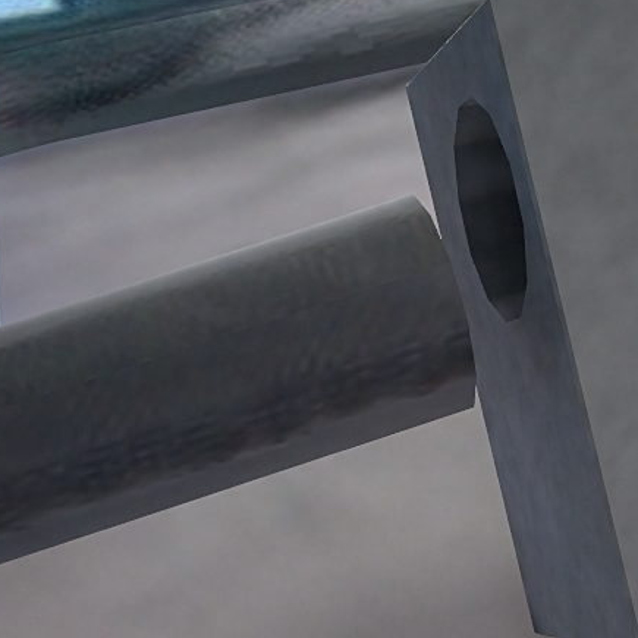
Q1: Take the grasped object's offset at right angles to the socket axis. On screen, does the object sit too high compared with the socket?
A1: No

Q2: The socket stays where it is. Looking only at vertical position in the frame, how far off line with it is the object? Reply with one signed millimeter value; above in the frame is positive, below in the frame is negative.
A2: -12 mm

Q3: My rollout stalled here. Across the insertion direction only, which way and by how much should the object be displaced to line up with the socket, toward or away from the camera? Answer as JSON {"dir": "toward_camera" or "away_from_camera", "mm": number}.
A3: {"dir": "away_from_camera", "mm": 14}

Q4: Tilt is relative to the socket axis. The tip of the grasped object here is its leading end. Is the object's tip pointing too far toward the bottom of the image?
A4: No

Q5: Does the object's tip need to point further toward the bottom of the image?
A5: Yes
